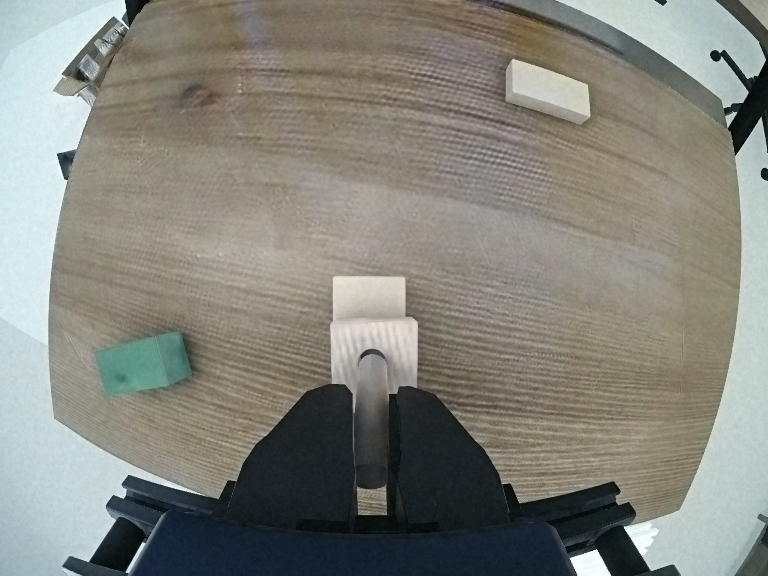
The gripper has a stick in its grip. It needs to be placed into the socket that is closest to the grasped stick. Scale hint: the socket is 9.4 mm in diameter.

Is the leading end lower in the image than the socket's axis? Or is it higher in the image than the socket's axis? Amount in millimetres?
0.2 mm higher
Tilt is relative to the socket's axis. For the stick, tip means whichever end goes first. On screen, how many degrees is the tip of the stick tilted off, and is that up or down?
18°, up
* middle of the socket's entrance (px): (372, 362)
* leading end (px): (372, 365)
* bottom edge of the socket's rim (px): (372, 376)
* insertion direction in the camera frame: [-0.01, 0.00, 1.00]
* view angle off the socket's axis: 13 degrees
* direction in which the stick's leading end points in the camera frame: [-0.01, -0.31, 0.95]
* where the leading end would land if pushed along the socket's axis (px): (373, 362)
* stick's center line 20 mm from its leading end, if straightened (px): (371, 382)
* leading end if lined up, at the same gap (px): (371, 366)
